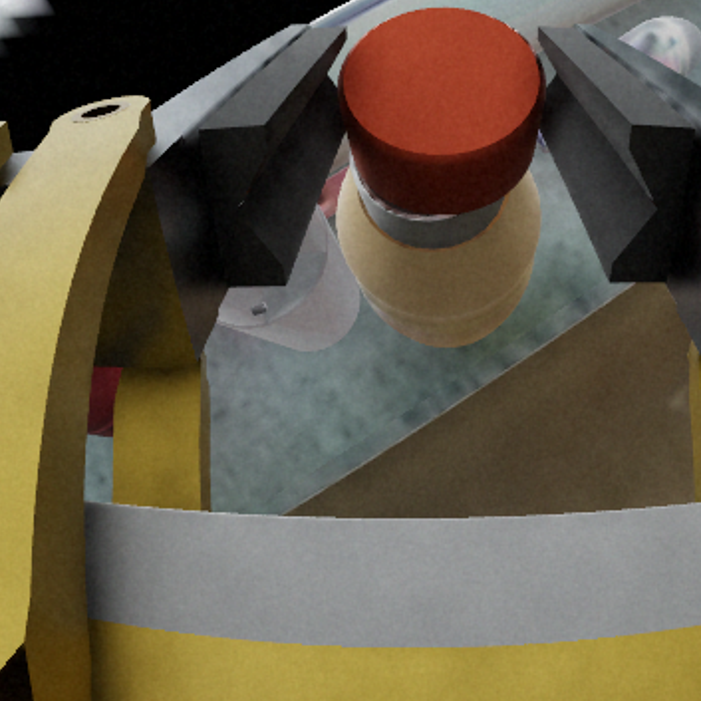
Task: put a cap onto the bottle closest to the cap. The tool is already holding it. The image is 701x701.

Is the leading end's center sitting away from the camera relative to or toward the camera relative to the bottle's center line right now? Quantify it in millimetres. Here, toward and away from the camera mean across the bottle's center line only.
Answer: away, 1.5 mm
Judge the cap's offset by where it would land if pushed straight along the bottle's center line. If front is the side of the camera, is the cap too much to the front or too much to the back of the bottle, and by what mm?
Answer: Too much to the back, 1.5 mm.
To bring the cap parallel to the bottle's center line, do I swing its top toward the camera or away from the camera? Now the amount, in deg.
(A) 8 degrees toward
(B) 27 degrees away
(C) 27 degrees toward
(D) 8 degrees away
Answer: A
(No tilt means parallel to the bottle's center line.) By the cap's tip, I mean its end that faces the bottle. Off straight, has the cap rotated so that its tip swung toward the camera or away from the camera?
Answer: Toward the camera
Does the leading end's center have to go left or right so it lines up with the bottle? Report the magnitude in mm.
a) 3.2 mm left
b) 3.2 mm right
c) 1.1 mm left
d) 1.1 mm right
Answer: a
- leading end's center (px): [442, 133]
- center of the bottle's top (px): [429, 147]
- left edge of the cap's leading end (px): [350, 141]
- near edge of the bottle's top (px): [436, 224]
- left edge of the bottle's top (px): [348, 156]
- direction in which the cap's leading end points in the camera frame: [0.00, 0.33, 0.94]
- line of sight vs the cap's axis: 35 degrees
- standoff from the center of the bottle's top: 3.4 mm
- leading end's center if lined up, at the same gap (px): [428, 140]
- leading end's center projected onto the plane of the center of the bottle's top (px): [443, 140]
